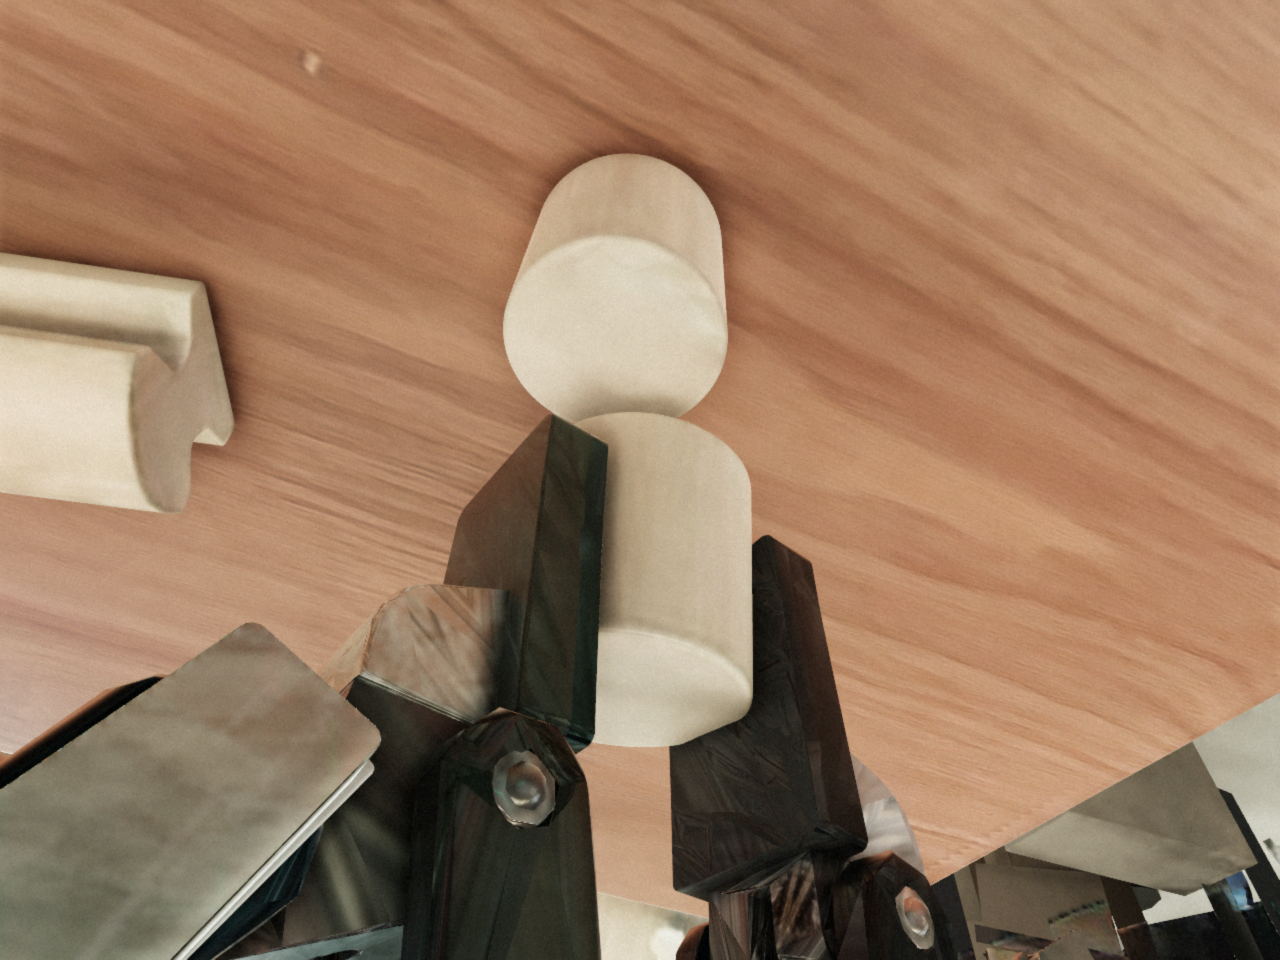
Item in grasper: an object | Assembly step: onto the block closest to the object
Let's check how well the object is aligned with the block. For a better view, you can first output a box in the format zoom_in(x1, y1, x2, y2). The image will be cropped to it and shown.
zoom_in(230, 90, 920, 780)
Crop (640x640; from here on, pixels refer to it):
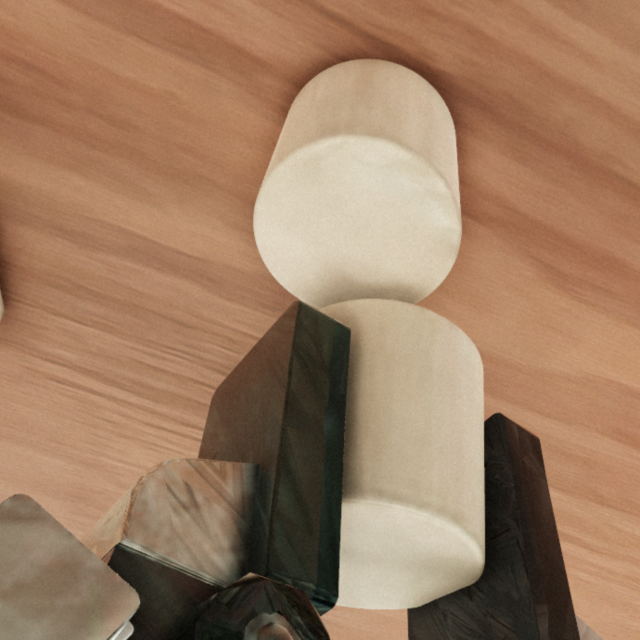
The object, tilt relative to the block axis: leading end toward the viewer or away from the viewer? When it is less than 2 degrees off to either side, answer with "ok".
Toward
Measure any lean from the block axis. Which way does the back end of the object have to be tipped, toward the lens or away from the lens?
Toward the lens
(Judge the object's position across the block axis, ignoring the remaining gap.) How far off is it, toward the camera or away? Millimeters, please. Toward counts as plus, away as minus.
-16.3 mm
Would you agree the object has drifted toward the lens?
No
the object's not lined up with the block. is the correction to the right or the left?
to the left
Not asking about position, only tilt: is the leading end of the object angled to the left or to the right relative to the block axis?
Right
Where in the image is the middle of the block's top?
(356, 236)
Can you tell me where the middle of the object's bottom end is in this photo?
(382, 368)
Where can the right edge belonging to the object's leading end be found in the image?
(482, 379)
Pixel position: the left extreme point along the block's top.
(251, 227)
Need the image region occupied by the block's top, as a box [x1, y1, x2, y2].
[253, 136, 462, 319]
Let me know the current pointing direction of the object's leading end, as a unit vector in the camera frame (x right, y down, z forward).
[0.08, -0.75, 0.65]
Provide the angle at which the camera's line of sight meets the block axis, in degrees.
31.5 degrees
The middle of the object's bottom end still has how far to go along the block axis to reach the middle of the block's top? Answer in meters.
0.0083 m
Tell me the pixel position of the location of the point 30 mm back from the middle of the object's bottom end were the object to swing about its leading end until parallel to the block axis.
(372, 544)
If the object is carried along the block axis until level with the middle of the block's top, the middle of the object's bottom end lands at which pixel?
(384, 332)
